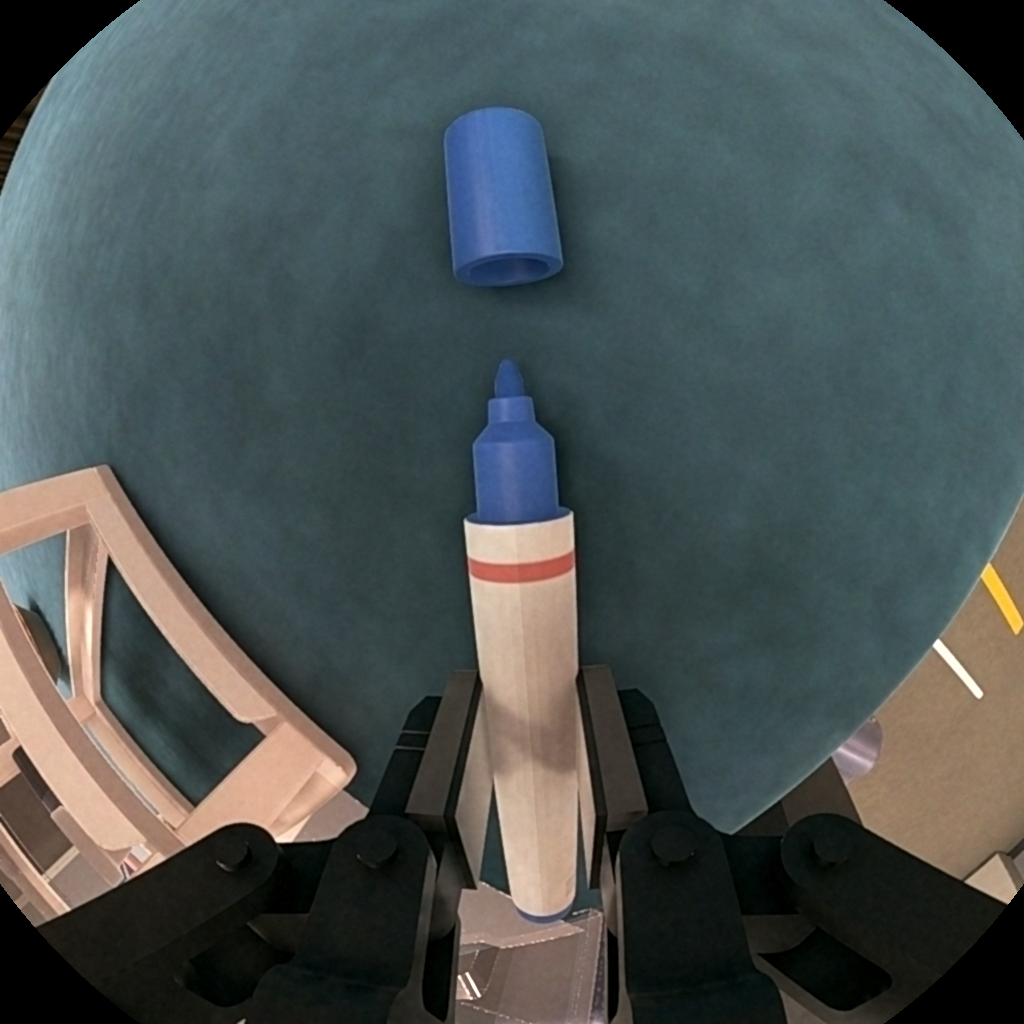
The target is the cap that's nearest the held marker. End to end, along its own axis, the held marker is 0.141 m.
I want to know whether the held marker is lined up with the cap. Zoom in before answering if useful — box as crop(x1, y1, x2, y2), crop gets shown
crop(280, 120, 730, 570)
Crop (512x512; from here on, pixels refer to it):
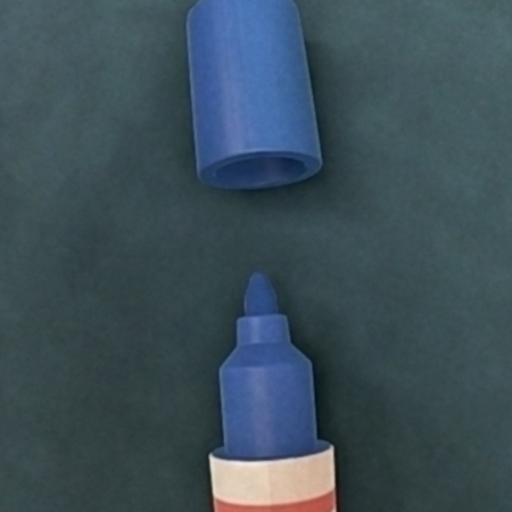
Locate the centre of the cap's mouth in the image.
(260, 172)
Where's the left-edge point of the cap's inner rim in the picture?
(214, 177)
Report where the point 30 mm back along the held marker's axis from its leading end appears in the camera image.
(273, 478)
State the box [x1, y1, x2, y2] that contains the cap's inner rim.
[214, 157, 305, 185]
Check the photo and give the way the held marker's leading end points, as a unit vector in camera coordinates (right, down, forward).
[-0.07, -0.98, -0.16]
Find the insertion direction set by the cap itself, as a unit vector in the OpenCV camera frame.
[-0.10, -0.97, -0.24]
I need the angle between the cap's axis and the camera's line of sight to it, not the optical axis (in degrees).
72.2°
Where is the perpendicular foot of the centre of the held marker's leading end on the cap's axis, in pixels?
(270, 274)
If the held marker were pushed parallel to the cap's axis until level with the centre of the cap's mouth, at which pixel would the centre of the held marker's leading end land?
(247, 166)
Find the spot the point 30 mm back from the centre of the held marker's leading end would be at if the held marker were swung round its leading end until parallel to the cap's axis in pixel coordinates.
(278, 473)
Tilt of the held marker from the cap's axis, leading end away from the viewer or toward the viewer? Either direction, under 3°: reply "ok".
Away
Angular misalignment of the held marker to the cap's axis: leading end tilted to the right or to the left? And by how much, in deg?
Right, 1.4°
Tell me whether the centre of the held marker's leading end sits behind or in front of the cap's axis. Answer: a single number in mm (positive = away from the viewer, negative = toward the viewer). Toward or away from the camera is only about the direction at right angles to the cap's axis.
-4
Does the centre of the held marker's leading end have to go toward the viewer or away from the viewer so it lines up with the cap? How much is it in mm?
Away, 4 mm
